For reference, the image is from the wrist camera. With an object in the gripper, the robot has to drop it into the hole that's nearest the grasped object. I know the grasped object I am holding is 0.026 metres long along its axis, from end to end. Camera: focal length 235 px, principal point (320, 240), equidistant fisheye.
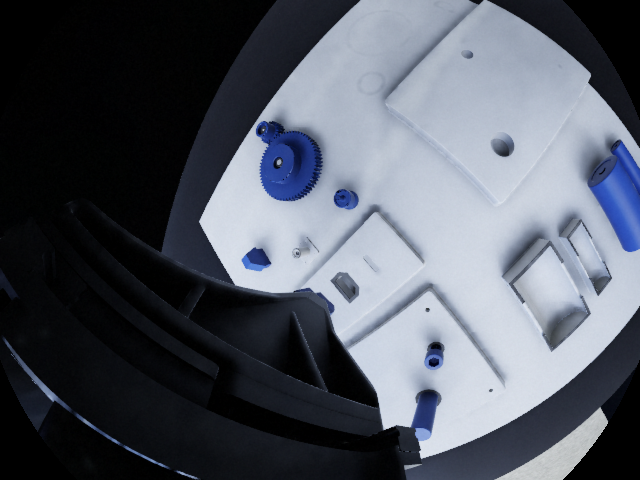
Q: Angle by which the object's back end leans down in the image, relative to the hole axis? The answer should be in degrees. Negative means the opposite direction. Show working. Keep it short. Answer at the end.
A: Leading end at (323, 303)
10 mm back along its center line: (316, 306)
If it were straight, that would be at (315, 308)
The difference has a component of 2.1 px up in the image
At about 1.56 px/mm, that's 2.1 / 1.56 = 1.3 mm
Its back end leans asin(1.3 / 10) = 7° that way, so its leading end points down in the image
So: -7

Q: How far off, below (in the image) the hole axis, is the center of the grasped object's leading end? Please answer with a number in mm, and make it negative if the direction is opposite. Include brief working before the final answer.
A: Leading end at (323, 303), hole at (346, 286)
Gap along the axis ≈ 35.6 mm
Pushed straight in, it lands at (346, 289)
Its miss has a component of 2.9 px down in the image
Scale that way ≈ 1.26 px/mm
Offset = 2.9 / 1.26 = 2.3 mm
So: 2.3

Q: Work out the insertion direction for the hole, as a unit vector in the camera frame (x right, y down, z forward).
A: [0.49, -0.07, 0.87]

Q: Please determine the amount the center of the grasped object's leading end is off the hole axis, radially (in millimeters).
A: 2.3
